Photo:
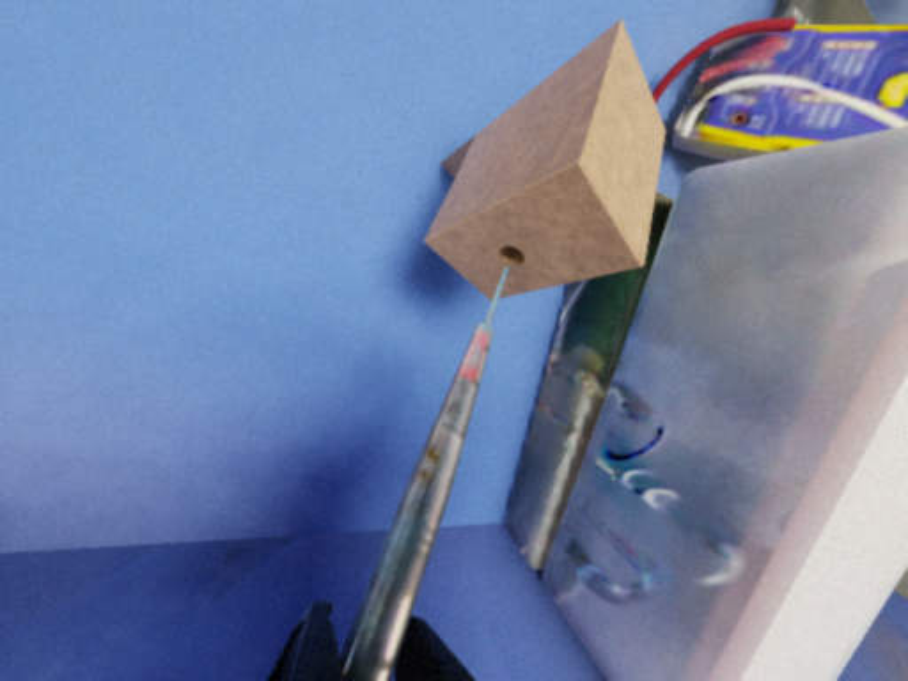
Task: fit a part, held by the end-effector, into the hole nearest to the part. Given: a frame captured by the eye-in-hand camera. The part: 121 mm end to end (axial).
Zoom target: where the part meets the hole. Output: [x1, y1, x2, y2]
[420, 180, 600, 360]
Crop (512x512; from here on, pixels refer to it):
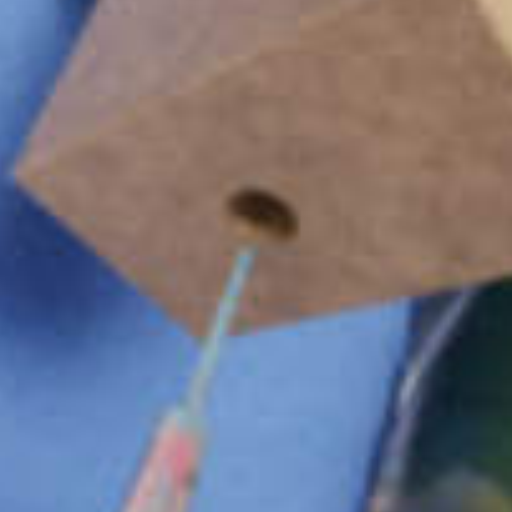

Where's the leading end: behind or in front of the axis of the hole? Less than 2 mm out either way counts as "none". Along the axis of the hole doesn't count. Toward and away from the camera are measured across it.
behind

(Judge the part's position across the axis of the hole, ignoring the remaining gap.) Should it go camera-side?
Yes.

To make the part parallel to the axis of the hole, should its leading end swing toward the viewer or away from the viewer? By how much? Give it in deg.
toward, 1 degree

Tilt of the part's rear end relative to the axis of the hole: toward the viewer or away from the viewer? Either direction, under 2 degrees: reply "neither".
neither

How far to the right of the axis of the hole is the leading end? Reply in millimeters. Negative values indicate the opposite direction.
0
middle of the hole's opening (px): [262, 216]
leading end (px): [247, 252]
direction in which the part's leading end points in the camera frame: [0.34, -0.86, 0.37]
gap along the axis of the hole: 2 mm
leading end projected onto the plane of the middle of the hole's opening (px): [254, 233]
